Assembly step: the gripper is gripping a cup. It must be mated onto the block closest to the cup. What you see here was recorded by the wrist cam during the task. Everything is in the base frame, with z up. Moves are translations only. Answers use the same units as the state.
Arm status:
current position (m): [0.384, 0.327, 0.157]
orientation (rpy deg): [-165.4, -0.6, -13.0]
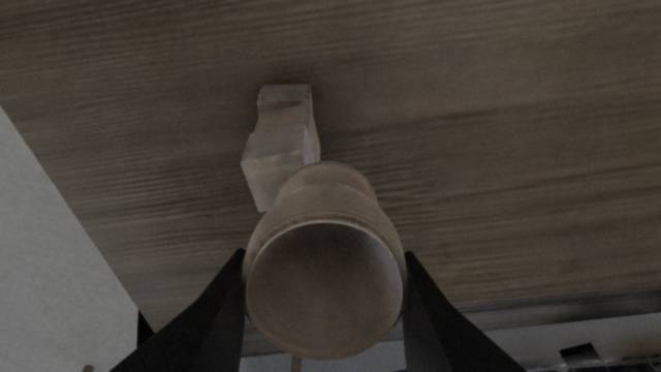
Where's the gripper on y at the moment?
0.327 m

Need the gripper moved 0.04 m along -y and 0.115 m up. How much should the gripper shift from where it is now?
[0.000, -0.040, 0.115]

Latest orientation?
[-165.4, -0.6, -13.0]

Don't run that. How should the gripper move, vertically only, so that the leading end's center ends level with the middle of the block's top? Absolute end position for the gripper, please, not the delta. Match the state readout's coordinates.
[0.384, 0.327, 0.124]
